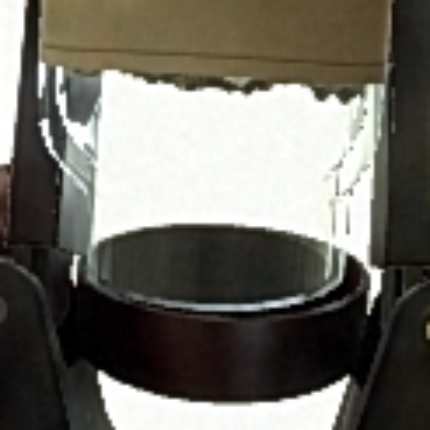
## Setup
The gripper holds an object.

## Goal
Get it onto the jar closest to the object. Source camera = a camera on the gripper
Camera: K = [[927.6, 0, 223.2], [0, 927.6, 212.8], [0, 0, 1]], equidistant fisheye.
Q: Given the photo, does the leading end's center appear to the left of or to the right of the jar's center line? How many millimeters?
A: 2.1 mm right

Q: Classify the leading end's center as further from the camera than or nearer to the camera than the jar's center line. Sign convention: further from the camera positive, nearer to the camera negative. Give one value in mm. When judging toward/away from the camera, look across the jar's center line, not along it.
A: 5.4

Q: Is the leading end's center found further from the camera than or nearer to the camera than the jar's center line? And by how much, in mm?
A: 5.4 mm further

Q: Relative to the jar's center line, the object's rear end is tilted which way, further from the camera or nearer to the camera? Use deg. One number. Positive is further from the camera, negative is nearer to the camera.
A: 0
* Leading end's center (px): (224, 264)
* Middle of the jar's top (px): (209, 260)
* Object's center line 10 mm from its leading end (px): (220, 326)
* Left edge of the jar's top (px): (75, 253)
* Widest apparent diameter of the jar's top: 270 px
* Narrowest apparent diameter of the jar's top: 86 px
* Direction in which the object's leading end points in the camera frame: [0.05, -0.96, -0.27]
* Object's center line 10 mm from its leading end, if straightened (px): (220, 326)
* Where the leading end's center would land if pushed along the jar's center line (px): (224, 249)
